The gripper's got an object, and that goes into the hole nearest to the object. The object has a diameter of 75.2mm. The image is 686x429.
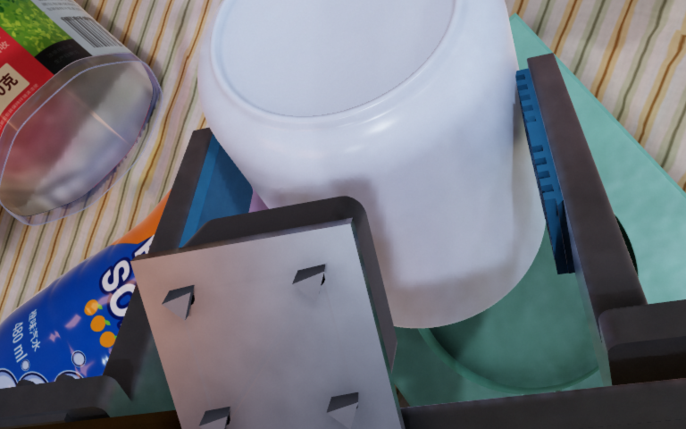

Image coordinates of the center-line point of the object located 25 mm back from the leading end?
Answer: [404, 175]
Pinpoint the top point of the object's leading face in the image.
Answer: [430, 115]
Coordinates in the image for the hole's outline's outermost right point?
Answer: [638, 278]
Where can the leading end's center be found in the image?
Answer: [422, 214]
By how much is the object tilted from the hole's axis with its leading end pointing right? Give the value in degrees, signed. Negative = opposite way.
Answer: -1
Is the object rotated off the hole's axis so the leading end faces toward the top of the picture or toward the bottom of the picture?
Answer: down
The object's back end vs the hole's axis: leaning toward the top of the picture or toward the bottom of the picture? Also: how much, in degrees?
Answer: 25° up
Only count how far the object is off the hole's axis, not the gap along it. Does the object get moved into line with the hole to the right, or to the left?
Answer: right
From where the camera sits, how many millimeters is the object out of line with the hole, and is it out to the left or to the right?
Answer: 23.3 mm, to the left
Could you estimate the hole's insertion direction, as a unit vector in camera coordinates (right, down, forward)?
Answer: [0.39, 0.12, 0.91]
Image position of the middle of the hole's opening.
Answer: [514, 277]
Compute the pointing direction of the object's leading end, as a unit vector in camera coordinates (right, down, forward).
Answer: [0.34, 0.52, 0.78]
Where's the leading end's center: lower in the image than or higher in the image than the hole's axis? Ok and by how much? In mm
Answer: 20.4 mm higher
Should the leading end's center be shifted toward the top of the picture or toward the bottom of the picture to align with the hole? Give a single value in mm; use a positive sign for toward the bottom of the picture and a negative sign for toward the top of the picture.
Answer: 20.4
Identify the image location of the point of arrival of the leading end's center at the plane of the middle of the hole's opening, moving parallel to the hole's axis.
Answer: [445, 217]
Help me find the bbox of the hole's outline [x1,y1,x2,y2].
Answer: [403, 163, 638, 394]
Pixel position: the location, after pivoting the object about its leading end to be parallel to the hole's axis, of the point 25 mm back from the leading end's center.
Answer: [401, 211]
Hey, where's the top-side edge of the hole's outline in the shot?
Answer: [510, 163]
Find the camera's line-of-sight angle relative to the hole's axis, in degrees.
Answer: 8
